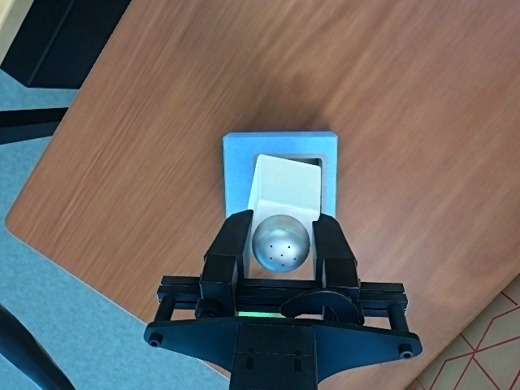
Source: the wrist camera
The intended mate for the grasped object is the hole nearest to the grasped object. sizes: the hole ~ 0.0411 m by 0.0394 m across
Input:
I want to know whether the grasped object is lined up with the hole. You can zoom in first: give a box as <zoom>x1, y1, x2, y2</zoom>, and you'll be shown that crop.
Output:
<zoom>190, 110, 390, 310</zoom>
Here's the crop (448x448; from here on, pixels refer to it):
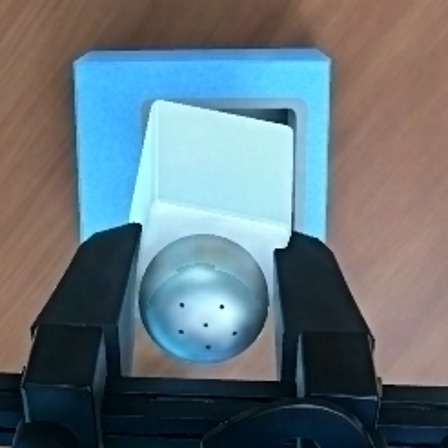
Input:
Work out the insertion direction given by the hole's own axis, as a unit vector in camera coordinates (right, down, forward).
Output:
[0.06, -0.24, 0.97]
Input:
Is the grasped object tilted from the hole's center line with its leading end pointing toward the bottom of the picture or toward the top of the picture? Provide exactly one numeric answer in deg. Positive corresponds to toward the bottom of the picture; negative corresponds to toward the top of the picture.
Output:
-10
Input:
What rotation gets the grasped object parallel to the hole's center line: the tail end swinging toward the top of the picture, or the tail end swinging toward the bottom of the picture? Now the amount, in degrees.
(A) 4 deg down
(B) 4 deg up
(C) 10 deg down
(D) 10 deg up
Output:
D
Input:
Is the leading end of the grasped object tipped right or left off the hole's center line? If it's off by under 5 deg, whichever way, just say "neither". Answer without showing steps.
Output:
neither
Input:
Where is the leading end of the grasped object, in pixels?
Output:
[209, 172]
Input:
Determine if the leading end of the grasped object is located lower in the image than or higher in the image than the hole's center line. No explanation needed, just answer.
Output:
higher
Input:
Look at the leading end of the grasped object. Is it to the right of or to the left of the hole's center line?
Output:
left
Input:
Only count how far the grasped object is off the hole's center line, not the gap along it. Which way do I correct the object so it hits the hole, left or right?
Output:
right
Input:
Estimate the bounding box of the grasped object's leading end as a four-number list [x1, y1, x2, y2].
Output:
[129, 96, 294, 243]
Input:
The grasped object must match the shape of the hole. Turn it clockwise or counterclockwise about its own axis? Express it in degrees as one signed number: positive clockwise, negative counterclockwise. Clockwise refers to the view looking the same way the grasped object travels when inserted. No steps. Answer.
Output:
-13
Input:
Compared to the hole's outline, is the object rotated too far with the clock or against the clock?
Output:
with
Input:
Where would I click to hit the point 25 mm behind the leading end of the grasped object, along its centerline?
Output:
[208, 213]
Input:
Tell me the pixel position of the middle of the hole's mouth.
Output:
[223, 175]
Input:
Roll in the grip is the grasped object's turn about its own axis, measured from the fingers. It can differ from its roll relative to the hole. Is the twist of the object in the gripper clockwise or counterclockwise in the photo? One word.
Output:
clockwise
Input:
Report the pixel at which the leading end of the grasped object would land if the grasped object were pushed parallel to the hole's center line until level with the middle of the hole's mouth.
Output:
[209, 154]
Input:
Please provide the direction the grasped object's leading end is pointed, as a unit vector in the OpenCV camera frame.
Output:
[0.06, -0.41, 0.91]
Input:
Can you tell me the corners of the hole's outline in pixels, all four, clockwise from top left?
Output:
[151, 109], [296, 108], [293, 240], [154, 240]
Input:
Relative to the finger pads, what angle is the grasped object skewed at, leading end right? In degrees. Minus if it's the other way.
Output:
-1
